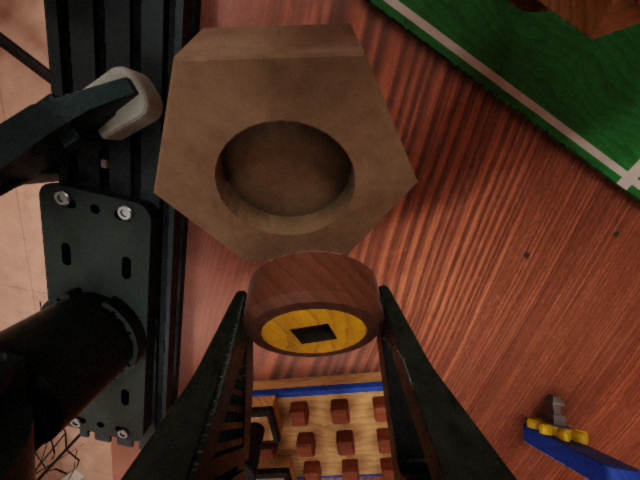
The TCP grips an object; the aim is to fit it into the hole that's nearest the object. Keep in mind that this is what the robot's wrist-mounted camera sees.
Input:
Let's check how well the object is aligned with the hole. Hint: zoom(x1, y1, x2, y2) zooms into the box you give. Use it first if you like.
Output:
zoom(110, 40, 440, 370)
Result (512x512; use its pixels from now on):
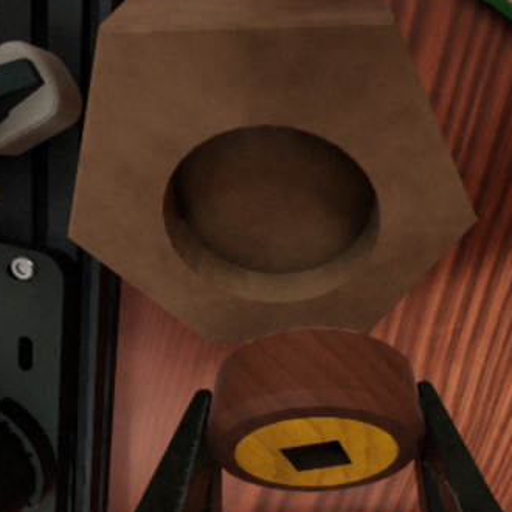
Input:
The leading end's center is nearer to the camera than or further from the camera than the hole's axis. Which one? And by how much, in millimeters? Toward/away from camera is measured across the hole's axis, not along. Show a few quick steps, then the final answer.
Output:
Leading end at (315, 382), hole at (274, 230)
Gap along the axis ≈ 24.4 mm
Pushed straight in, it lands at (313, 313)
Its miss has a component of 82.8 px further from the camera
Scale that way ≈ 2.64 px/mm
Offset = 82.8 / 2.64 = 31.4 mm
Answer: 31.4 mm further
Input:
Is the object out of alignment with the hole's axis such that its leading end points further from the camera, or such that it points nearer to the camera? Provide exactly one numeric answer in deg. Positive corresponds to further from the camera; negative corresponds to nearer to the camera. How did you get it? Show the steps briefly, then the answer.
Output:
Leading end at (315, 382)
20 mm back along its center line: (316, 456)
If it were straight, that would be at (317, 455)
The difference has a component of 0.2 px further from the camera
At about 1.8 px/mm, that's 0.2 / 1.8 = 0.1 mm
Its rear end leans asin(0.1 / 20) = 0° that way
Answer: 0
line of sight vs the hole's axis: 38°
